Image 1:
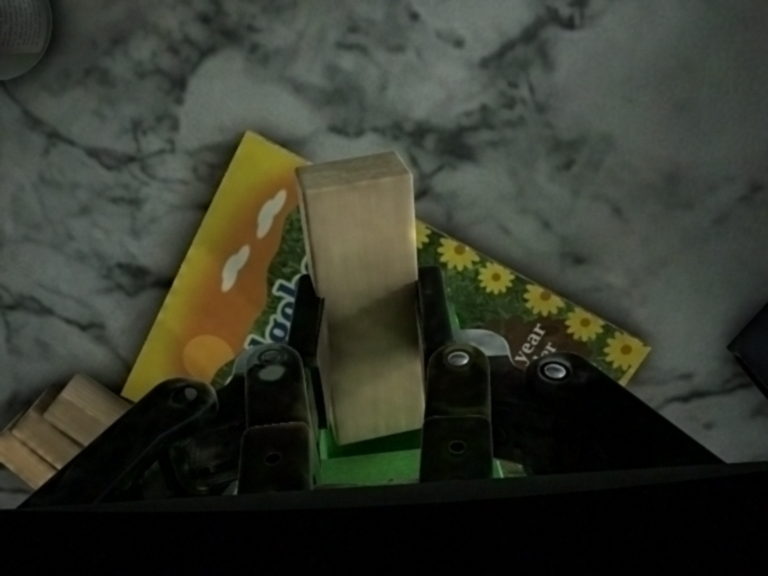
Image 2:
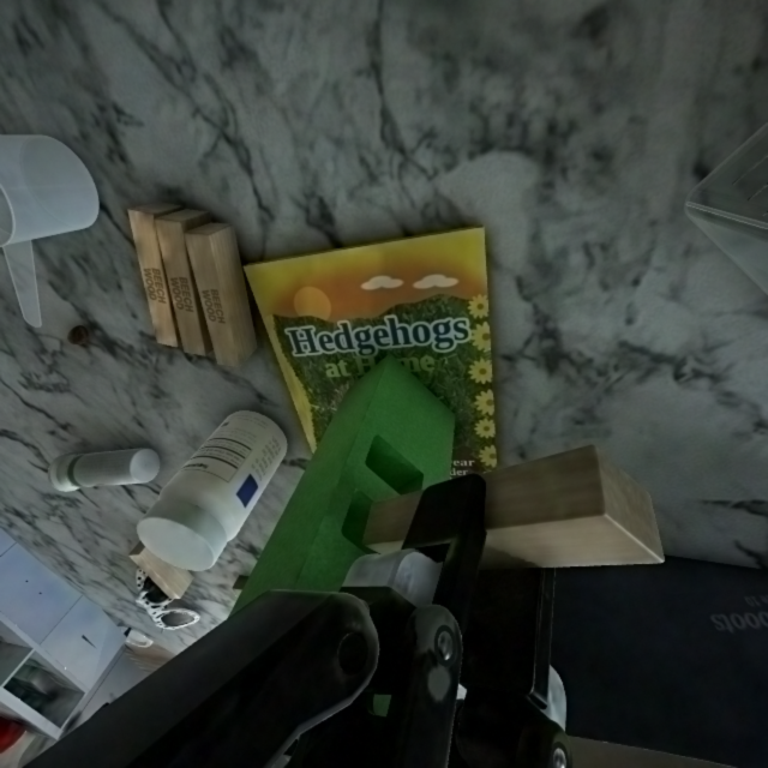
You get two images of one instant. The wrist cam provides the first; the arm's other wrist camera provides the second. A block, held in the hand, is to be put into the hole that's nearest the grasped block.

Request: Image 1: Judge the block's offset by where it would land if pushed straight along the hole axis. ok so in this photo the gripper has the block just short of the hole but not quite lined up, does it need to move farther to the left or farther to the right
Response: farther to the left
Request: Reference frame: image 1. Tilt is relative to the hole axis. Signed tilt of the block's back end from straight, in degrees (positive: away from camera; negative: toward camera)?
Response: -14°
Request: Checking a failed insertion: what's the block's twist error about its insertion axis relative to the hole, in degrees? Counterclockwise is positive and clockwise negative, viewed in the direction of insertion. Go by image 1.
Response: 11°
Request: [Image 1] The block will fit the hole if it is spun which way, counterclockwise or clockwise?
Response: clockwise
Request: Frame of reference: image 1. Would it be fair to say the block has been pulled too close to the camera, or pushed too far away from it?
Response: pulled
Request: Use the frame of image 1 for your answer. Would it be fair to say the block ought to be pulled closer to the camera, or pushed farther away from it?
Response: pushed
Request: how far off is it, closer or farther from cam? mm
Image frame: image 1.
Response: closer, 3 mm
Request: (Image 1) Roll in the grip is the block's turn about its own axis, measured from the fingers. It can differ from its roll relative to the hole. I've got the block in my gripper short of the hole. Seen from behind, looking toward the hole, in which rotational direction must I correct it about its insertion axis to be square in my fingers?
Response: Clockwise
